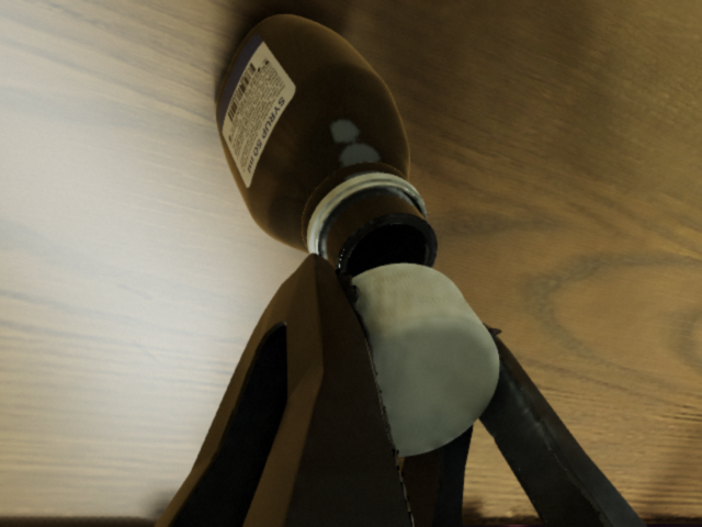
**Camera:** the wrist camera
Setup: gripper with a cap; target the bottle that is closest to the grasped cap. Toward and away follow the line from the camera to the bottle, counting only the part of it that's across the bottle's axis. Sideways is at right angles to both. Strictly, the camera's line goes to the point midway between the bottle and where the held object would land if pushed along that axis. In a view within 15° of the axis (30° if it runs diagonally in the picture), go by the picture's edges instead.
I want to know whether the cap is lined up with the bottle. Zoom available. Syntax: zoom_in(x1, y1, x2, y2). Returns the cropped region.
zoom_in(130, 80, 540, 490)
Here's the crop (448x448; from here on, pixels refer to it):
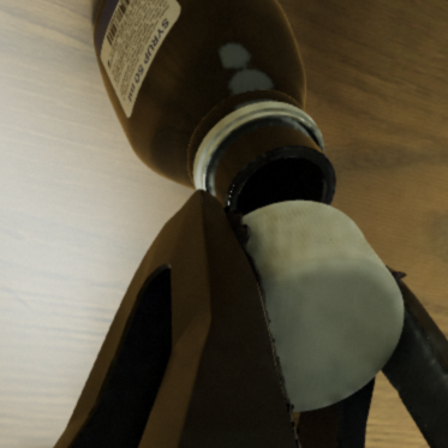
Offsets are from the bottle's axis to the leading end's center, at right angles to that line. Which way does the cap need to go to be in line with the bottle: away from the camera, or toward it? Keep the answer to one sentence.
It needs to go away from the camera.
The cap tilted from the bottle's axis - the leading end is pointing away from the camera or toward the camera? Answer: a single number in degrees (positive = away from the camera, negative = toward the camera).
8
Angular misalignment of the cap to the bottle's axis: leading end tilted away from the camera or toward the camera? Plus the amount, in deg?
away, 8°
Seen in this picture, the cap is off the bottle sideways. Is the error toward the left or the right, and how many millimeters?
Toward the left, 7 mm
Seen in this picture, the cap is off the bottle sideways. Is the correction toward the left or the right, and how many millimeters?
Toward the right, 7 mm
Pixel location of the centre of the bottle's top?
[282, 198]
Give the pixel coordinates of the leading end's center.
[282, 280]
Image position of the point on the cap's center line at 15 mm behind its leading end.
[315, 337]
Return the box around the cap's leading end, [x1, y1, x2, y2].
[193, 199, 367, 353]
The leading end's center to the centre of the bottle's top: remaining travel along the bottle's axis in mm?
31 mm
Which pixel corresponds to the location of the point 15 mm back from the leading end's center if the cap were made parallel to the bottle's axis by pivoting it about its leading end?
[319, 345]
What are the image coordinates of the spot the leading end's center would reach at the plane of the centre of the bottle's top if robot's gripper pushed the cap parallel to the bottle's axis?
[225, 177]
